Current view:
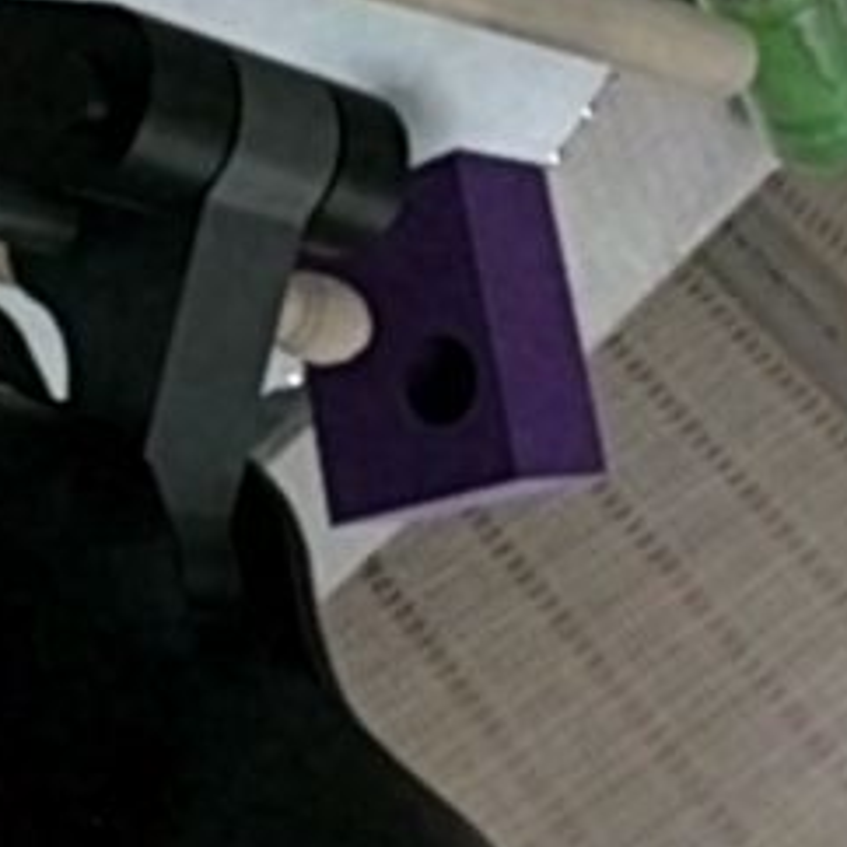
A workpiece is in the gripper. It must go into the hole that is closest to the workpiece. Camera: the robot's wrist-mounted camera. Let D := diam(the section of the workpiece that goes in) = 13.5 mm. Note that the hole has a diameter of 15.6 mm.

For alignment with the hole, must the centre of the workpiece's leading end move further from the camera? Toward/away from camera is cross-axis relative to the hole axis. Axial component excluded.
No
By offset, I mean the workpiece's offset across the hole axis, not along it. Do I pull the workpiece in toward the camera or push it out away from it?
Pull it in toward the camera, 1.2 mm.
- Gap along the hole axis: 19.2 mm
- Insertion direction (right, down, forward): [0.72, 0.06, 0.69]
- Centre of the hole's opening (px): (439, 380)
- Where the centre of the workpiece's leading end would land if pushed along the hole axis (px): (435, 335)
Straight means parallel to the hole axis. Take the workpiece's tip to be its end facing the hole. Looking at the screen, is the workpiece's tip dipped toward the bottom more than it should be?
Yes
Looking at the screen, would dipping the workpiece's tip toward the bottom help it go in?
No
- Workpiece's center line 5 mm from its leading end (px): (337, 325)
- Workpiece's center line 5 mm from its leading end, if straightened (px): (338, 331)
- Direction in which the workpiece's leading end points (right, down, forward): [0.76, 0.24, 0.61]
